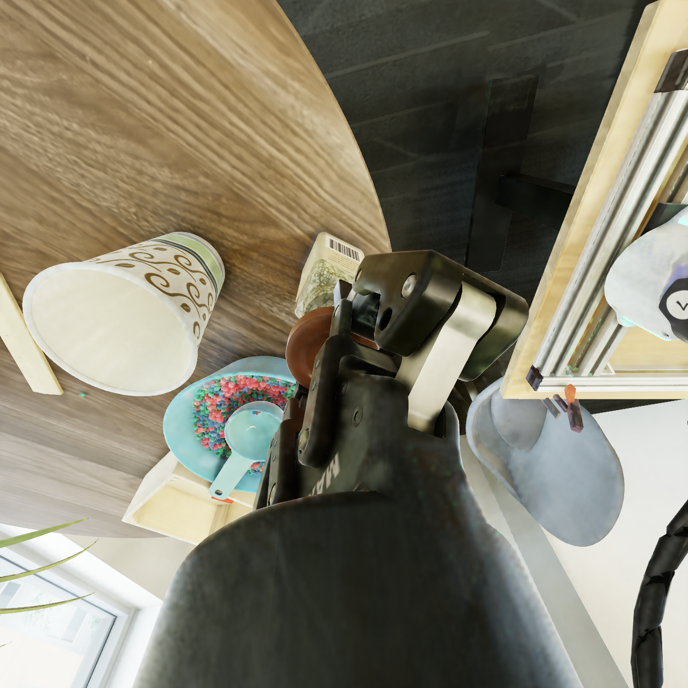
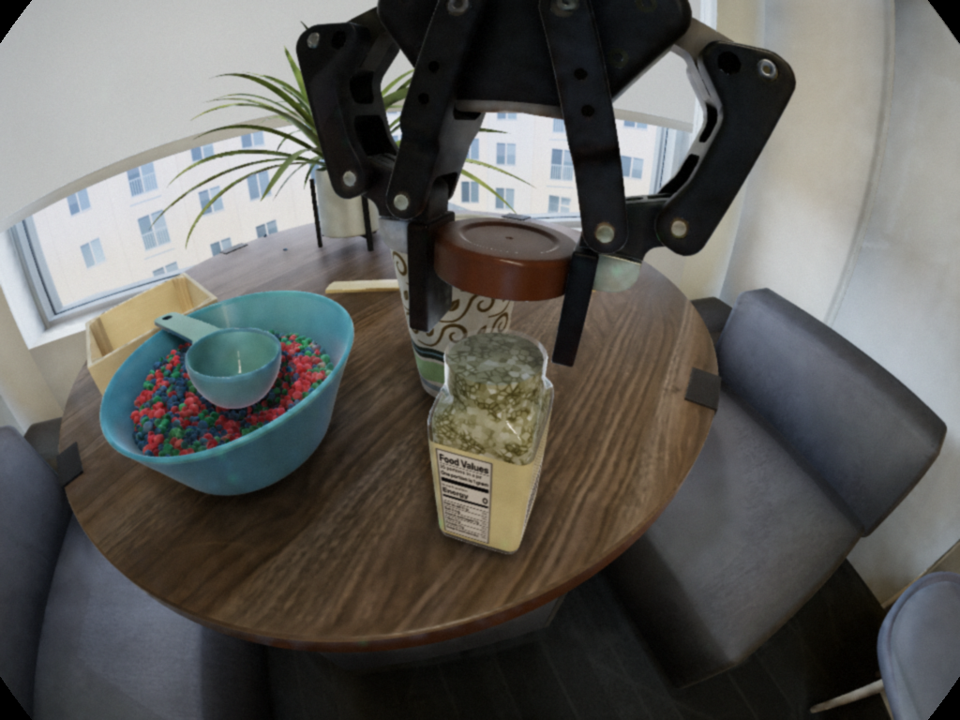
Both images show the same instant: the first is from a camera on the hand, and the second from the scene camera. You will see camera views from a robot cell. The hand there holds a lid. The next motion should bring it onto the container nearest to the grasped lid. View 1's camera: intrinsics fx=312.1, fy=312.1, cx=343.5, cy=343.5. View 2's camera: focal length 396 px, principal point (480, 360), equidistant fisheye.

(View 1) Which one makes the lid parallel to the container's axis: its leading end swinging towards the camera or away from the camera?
Towards

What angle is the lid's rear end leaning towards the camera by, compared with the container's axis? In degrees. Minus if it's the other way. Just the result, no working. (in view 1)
5

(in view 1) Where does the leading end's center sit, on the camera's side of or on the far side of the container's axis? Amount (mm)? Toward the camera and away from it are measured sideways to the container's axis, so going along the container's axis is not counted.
2.1 mm to the camera's side
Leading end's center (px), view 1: (331, 346)
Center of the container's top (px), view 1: (332, 319)
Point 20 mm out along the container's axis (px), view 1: (332, 338)
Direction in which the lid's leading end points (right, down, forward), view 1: [-0.06, -0.50, 0.87]
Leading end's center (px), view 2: (505, 270)
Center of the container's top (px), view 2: (496, 353)
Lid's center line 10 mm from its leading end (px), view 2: (508, 240)
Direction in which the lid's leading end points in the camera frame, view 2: [-0.09, 0.81, 0.58]
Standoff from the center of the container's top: 31.1 mm
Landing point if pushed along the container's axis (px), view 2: (501, 352)
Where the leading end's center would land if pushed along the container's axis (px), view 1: (331, 316)
